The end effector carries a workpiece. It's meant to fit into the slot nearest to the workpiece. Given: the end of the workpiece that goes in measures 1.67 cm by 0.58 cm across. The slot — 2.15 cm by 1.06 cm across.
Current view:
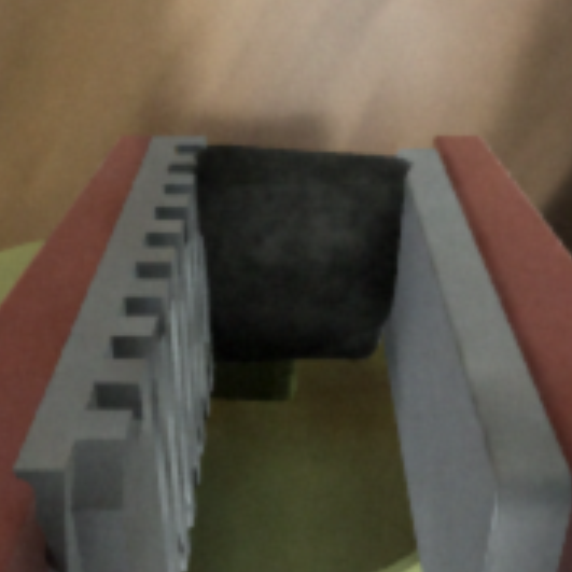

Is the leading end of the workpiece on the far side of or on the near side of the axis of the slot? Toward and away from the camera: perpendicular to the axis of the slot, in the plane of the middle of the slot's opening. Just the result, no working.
near side

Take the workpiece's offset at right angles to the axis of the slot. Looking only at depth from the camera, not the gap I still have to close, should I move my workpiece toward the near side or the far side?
Toward the far side.

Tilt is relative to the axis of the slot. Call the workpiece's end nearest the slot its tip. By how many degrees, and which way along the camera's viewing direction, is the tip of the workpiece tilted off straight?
18° away from the camera

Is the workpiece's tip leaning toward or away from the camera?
It's leaning away from the camera.

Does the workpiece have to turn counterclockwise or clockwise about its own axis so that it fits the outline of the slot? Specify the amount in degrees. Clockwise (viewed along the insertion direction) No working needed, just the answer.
0°

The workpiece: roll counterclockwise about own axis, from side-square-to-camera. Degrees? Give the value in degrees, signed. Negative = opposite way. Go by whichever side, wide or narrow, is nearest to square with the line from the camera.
6
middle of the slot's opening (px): [183, 364]
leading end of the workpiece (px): [288, 350]
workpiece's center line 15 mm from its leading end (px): [303, 227]
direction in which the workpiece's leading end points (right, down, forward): [-0.08, 0.63, 0.78]
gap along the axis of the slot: 0.4 cm
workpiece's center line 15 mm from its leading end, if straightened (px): [305, 196]
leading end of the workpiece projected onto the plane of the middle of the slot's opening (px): [284, 386]
